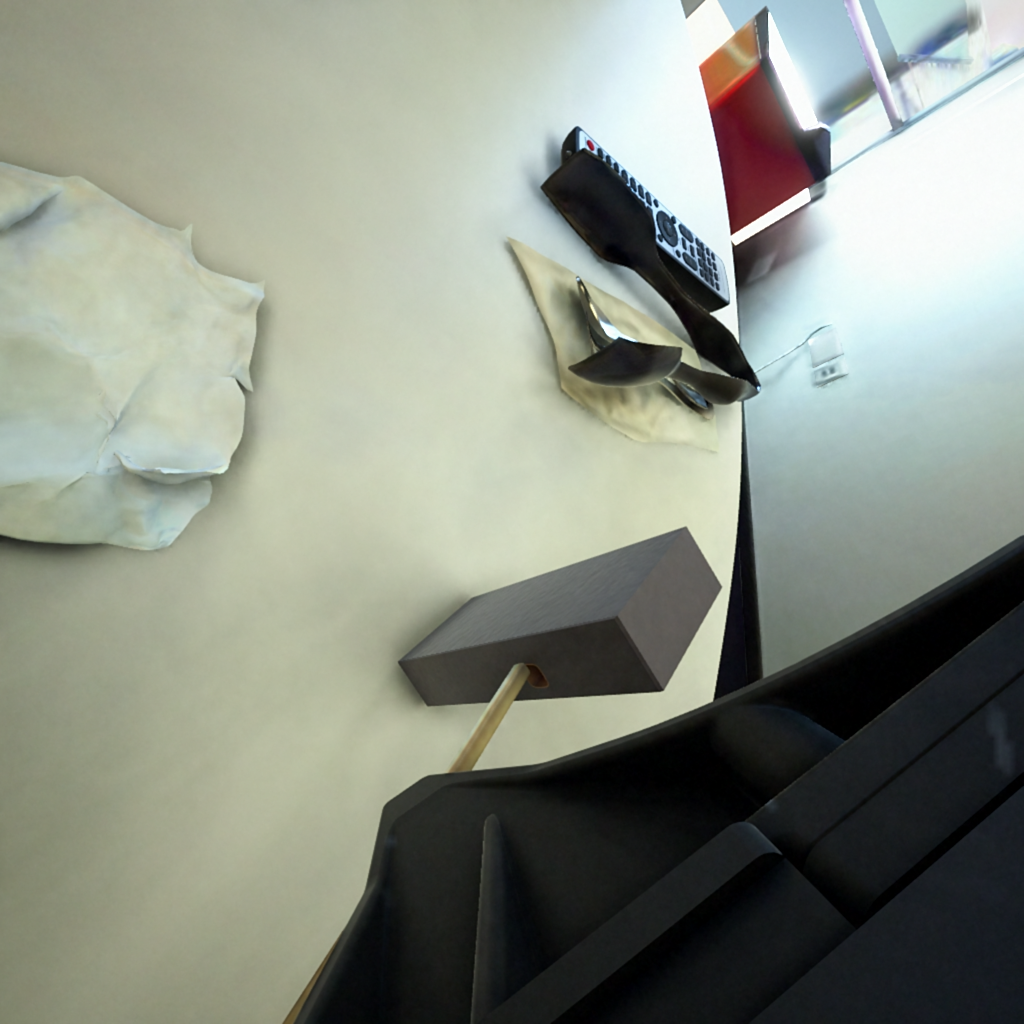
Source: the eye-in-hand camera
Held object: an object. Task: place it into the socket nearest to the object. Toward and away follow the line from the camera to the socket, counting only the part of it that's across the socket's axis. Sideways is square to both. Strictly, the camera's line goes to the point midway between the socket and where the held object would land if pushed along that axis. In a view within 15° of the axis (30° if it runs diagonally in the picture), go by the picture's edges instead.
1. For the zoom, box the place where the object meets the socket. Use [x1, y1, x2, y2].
[450, 620, 560, 730]
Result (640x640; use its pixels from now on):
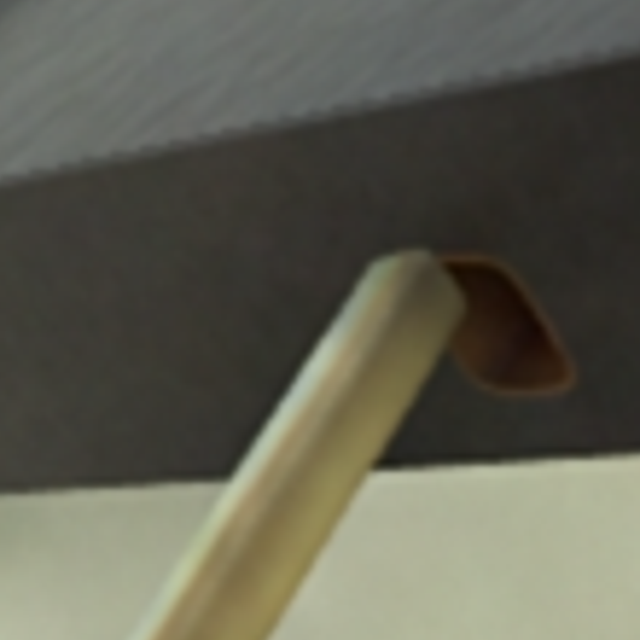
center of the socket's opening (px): (491, 326)
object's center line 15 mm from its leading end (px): (278, 512)
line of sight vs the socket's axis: 57 degrees
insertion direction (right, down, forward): [0.59, -0.44, 0.68]
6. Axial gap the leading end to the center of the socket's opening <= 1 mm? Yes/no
yes
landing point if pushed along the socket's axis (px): (429, 275)
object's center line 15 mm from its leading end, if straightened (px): (231, 499)
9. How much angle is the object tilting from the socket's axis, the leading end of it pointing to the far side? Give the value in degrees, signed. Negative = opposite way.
7
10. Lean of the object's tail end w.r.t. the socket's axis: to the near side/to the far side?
near side
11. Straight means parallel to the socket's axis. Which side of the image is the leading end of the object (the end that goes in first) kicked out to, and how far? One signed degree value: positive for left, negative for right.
7°
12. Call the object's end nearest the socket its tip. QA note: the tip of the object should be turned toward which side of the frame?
Right
